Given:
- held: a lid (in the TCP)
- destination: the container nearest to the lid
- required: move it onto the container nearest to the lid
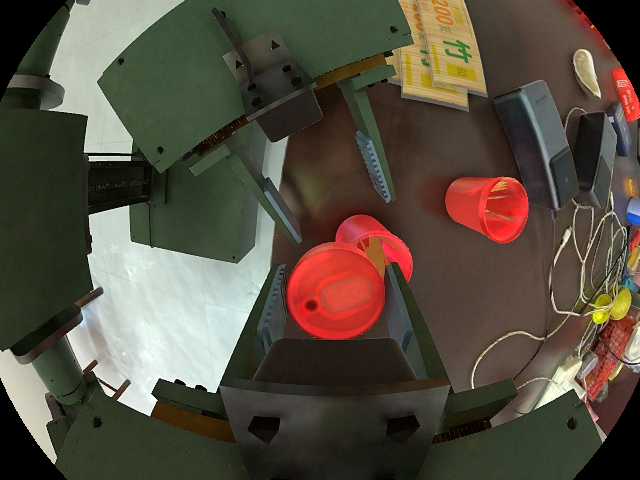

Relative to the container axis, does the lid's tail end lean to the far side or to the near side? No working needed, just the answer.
near side
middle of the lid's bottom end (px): [335, 285]
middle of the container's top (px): [376, 270]
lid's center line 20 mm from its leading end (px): [335, 296]
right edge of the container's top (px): [412, 259]
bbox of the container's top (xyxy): [338, 233, 413, 303]
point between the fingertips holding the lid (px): [335, 282]
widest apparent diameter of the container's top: 76 px
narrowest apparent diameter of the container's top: 69 px
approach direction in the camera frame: [0.03, -0.26, 0.97]
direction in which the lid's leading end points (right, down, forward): [0.06, -0.11, 0.99]
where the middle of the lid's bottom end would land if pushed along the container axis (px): [334, 279]
